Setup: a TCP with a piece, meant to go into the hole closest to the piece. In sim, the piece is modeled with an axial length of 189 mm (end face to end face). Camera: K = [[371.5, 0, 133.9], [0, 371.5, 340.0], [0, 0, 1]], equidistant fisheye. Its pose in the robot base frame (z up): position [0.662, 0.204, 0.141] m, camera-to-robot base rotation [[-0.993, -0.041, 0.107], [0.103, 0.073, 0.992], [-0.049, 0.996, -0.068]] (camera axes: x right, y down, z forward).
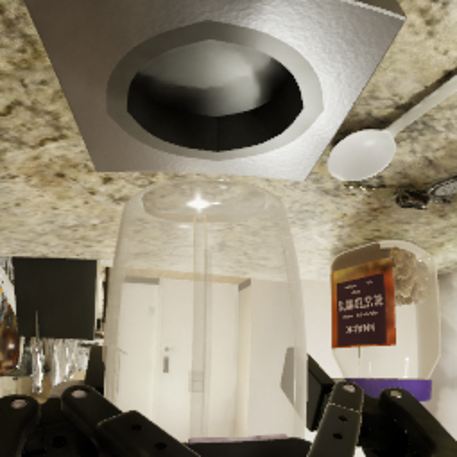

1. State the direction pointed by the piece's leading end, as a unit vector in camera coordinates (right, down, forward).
[0.00, -1.00, -0.09]
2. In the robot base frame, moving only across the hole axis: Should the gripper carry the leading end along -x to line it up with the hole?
yes
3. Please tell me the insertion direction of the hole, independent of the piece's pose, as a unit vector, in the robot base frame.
[0.00, 0.00, -1.00]
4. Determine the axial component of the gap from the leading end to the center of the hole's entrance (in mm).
41.8 mm
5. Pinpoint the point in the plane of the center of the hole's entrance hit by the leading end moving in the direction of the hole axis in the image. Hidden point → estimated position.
[202, 122]
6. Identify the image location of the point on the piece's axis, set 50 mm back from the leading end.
[204, 318]
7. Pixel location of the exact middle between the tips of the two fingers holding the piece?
[196, 355]
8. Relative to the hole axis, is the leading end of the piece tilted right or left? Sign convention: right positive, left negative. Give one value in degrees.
-0.7
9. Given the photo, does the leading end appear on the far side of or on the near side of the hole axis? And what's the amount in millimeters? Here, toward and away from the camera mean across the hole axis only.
far side, 12.7 mm
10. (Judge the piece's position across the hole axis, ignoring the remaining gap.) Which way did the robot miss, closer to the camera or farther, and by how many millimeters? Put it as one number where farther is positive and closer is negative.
+12.7 mm
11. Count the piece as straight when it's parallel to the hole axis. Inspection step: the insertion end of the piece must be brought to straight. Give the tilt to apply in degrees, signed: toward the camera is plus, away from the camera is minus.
-9.6°
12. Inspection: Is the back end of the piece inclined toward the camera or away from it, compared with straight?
The back end is inclined 9.6° away from the camera.
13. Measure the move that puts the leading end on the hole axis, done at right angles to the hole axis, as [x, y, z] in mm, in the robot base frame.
[-5.0, -13.2, 0.0]
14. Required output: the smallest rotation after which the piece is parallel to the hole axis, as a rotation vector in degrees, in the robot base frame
[10, 2, 0]
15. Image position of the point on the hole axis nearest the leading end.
[219, 186]
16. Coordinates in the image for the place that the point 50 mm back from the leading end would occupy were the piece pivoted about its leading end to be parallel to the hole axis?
[203, 317]
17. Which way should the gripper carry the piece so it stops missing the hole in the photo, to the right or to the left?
It should carry it to the right.
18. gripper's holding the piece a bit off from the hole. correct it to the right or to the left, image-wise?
to the right
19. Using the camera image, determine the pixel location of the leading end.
[204, 199]
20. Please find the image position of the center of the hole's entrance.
[215, 105]
